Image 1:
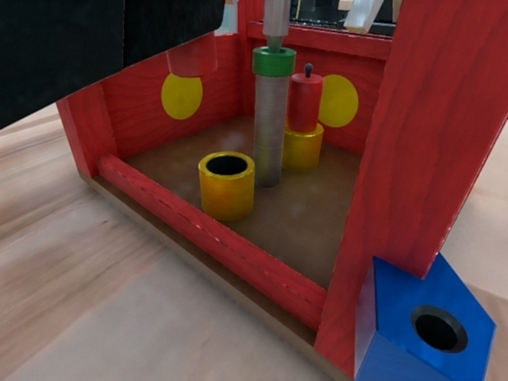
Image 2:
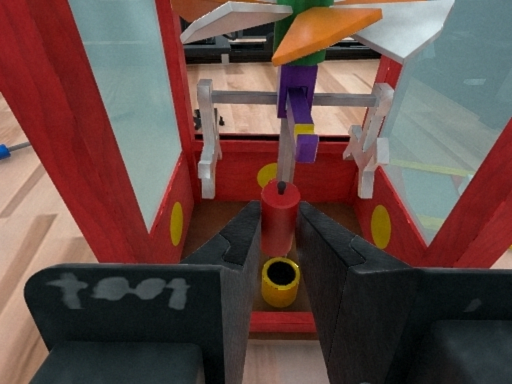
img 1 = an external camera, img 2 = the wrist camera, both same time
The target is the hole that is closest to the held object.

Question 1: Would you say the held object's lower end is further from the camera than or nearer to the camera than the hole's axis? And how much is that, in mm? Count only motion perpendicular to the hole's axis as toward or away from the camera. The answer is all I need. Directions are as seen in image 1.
nearer, 1 mm
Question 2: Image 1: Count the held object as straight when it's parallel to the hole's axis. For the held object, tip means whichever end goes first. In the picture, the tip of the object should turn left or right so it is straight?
left
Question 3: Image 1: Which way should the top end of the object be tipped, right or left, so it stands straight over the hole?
It should be tipped right.
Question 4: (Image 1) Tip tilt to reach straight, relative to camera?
3° toward the camera.
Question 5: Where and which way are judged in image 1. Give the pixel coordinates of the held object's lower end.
(194, 71)
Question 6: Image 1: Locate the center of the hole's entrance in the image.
(226, 164)
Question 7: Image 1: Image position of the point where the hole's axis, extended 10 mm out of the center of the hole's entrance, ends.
(226, 138)
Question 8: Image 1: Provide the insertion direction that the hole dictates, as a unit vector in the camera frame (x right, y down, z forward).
[-0.03, 0.83, 0.56]
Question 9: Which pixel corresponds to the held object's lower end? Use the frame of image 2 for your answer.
(275, 244)
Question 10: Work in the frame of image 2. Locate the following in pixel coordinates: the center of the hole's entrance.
(281, 272)
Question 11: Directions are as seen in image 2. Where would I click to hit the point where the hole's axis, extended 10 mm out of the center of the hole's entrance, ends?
(282, 261)
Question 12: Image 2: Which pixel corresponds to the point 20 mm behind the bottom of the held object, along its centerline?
(278, 214)
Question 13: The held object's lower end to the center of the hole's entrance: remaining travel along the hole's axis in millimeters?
32 mm
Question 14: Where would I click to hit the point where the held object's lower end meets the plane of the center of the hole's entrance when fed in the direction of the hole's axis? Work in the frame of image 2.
(271, 284)
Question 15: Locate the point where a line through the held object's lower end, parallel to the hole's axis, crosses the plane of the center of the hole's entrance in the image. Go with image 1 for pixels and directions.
(201, 166)
